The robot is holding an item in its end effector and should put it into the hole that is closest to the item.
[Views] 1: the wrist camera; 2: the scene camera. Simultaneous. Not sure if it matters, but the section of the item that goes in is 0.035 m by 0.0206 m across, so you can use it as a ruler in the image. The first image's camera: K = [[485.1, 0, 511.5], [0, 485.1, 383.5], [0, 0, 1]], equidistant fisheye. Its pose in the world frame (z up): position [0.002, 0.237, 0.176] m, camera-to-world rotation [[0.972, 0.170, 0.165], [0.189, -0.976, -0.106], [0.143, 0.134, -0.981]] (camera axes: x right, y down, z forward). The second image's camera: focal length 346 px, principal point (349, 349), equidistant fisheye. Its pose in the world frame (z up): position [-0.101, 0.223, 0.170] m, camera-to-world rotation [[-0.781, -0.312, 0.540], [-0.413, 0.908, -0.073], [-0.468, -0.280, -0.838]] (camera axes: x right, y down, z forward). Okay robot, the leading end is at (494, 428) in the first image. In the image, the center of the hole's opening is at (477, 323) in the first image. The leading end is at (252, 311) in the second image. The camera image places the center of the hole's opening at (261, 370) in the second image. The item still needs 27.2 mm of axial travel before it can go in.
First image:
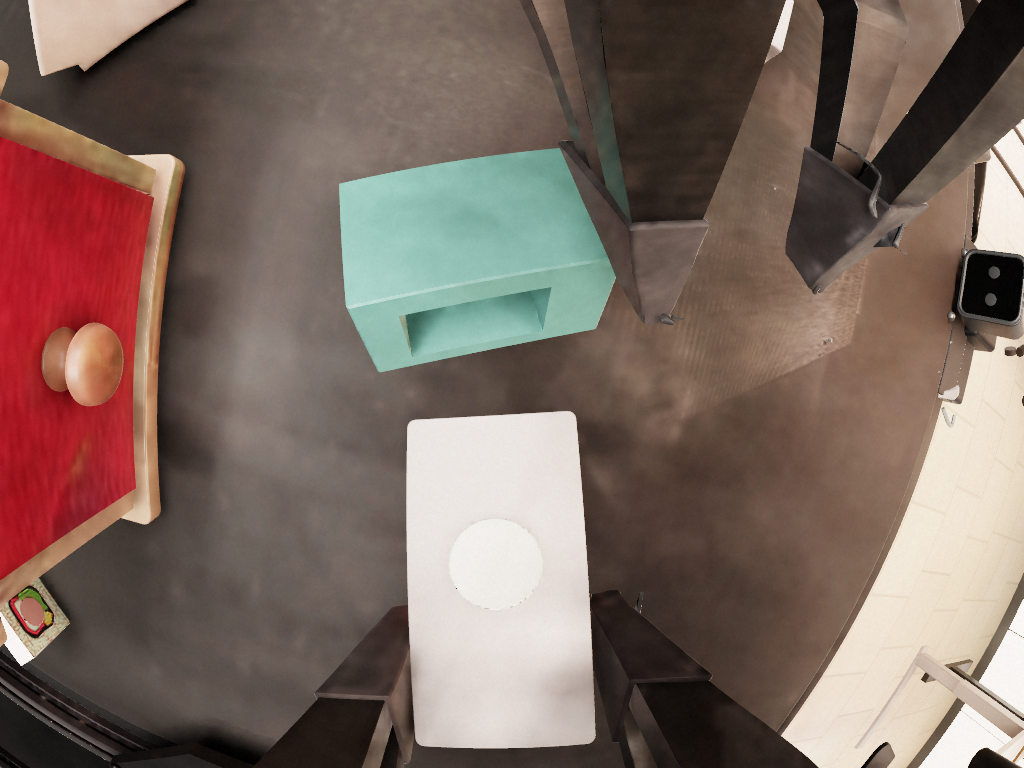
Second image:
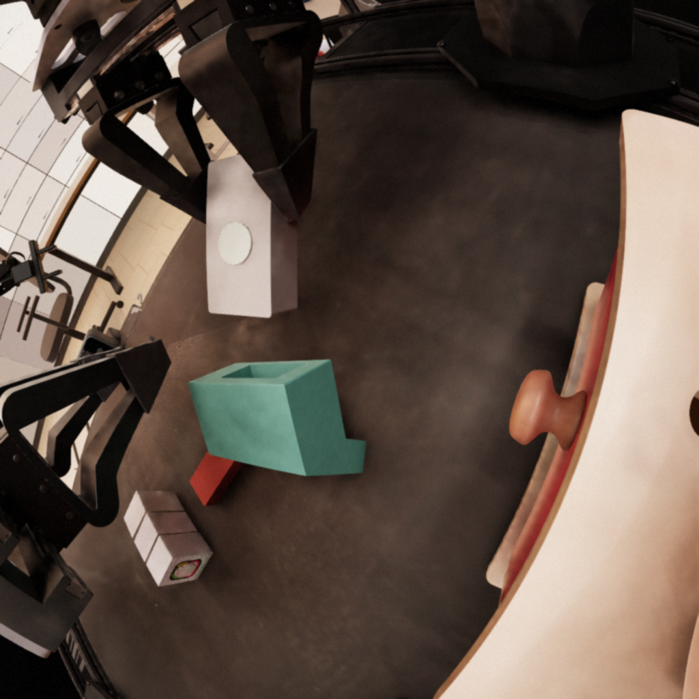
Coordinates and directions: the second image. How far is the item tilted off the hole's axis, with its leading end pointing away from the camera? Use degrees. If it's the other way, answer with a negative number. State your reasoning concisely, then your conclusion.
If it were straight, the item would be seen about 88° from end-on
It's seen about 81° from end-on
Its back end leans 88 - 81 = 7° nearer to the camera, so its leading end points further from the camera
So: 7

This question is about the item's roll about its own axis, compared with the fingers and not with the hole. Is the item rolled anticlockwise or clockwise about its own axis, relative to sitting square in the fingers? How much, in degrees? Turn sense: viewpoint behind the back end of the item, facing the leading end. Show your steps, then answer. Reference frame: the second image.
Across its leading end, its midline runs from (223, 309) to (285, 314)
Square in the fingers, that would run from (225, 309) to (283, 314)
So it's rolled about 4° anticlockwise
So: anticlockwise, 4°

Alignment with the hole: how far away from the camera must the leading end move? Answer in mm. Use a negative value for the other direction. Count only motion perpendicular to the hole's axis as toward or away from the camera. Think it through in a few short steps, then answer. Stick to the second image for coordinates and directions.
The second image: leading end at (252, 311), hole at (261, 370)
The first image: leading end at (494, 428), hole at (477, 323)
Let g be the gap along the axis, d the offset away from the second image's camera, and s the offset to the right in the second image
s ≈ 1.4 mm
In the second image it looks 26.3 mm out along the axis: 0.98 g + 0.21 d = 26.3
In the first image it looks -1.8 mm across the axis (right is positive): 0.63 d - 0.77 s = -1.8
Solving: g = 27.1 mm, d = -1.1 mm
So: 1.1

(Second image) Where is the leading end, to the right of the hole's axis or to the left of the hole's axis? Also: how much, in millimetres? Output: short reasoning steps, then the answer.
Leading end at (252, 311), hole at (261, 370)
Gap along the axis ≈ 27.2 mm
Pushed straight in, it lands at (264, 370)
Its miss has a component of 3.0 px to the right
Scale that way ≈ 2.17 px/mm
Offset = 3.0 / 2.17 = 1.4 mm
So: right, 1.4 mm

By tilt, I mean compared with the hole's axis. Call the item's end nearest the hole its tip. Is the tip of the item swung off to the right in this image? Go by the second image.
No.

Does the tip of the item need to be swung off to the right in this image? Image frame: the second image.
Yes.

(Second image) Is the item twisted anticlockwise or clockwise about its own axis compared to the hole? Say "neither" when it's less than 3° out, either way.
anticlockwise
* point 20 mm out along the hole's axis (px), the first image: (495, 397)
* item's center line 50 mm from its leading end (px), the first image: (503, 654)
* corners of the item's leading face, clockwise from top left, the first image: (407, 419), (575, 410), (569, 435), (428, 443)
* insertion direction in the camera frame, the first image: [-0.24, -0.90, 0.36]
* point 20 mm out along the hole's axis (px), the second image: (252, 327)
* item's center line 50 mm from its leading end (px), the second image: (251, 198)
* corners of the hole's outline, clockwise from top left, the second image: (219, 377), (250, 364), (305, 363), (275, 378)
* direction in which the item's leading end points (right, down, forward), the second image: [-0.02, 0.96, 0.27]
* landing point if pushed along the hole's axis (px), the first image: (469, 325)

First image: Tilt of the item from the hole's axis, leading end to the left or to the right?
right

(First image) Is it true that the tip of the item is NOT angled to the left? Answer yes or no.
yes

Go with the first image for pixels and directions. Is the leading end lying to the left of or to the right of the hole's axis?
left
